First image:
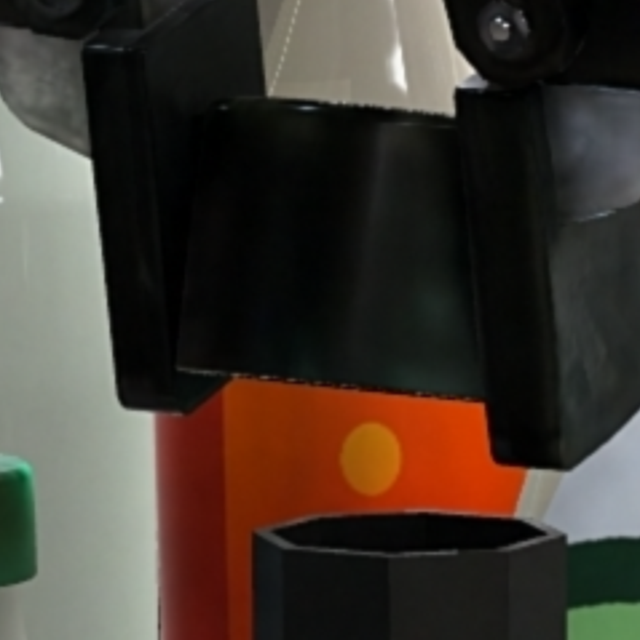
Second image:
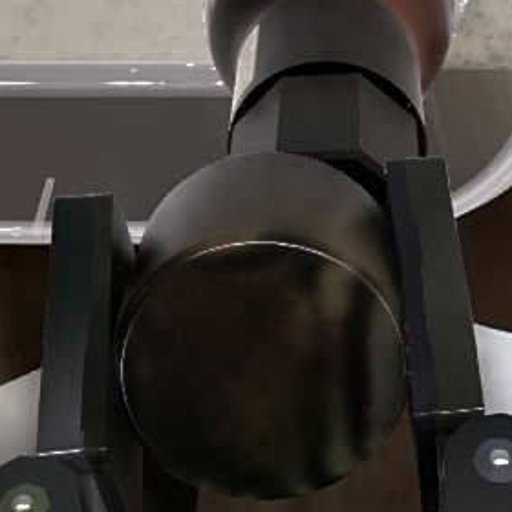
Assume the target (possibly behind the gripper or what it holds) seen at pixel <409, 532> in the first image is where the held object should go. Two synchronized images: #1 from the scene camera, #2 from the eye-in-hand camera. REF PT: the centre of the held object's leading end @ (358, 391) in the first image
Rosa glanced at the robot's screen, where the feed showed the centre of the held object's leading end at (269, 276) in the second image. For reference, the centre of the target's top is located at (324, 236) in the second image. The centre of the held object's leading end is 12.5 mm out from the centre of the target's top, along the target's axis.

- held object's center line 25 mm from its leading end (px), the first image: (388, 122)
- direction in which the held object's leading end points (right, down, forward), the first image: [-0.11, 0.99, 0.01]
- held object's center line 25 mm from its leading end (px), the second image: (263, 375)
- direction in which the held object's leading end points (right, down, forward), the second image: [-0.02, -0.37, 0.93]
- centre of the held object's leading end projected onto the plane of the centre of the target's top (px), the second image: (274, 223)
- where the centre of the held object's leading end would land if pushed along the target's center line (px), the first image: (359, 524)

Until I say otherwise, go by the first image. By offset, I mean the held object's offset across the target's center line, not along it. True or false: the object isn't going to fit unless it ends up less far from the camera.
True

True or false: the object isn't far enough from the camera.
False

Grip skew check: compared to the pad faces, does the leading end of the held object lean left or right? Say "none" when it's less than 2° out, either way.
none

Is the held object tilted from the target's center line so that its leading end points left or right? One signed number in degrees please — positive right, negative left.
-7

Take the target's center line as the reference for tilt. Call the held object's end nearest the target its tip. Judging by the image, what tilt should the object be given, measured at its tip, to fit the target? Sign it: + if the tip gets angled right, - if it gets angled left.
7°

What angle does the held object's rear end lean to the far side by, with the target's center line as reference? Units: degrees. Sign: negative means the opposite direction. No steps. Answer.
+7

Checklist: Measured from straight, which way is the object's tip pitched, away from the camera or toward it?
The tip is pitched 7° toward the camera.

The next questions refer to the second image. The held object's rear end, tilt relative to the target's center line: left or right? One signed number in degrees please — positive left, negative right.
-1
